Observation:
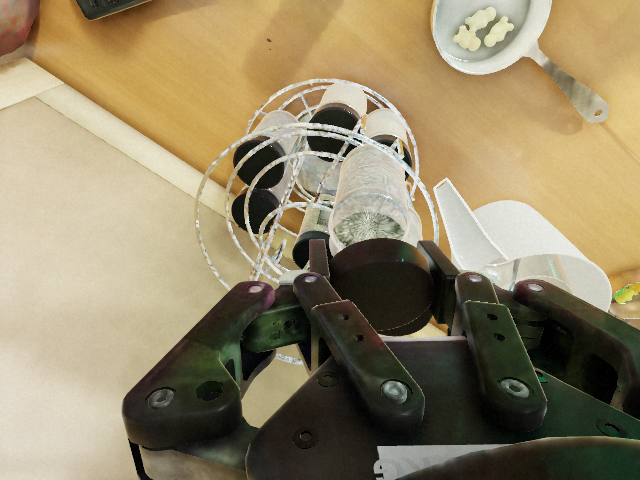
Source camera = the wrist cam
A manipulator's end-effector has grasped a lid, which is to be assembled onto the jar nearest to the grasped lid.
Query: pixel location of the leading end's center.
[375, 276]
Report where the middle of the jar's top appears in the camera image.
[368, 229]
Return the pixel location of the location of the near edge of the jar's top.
[370, 193]
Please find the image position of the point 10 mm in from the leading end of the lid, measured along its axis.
[378, 294]
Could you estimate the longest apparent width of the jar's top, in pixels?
82
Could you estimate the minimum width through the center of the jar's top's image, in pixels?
68
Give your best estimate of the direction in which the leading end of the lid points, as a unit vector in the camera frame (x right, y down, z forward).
[-0.03, -0.66, 0.75]
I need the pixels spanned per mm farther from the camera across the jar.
1.6
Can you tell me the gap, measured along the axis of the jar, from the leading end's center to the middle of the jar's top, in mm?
44.8
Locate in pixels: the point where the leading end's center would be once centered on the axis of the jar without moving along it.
[365, 285]
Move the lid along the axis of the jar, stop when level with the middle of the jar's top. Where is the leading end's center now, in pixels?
[376, 221]
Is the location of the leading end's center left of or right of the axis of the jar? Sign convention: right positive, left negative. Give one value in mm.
+4.0
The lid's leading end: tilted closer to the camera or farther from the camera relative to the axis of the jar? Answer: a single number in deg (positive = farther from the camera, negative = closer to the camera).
-7
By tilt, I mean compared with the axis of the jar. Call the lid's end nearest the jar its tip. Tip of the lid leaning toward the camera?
Yes
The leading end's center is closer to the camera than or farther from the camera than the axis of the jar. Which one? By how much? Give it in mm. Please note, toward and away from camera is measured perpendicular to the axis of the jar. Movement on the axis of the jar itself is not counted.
5.6 mm closer
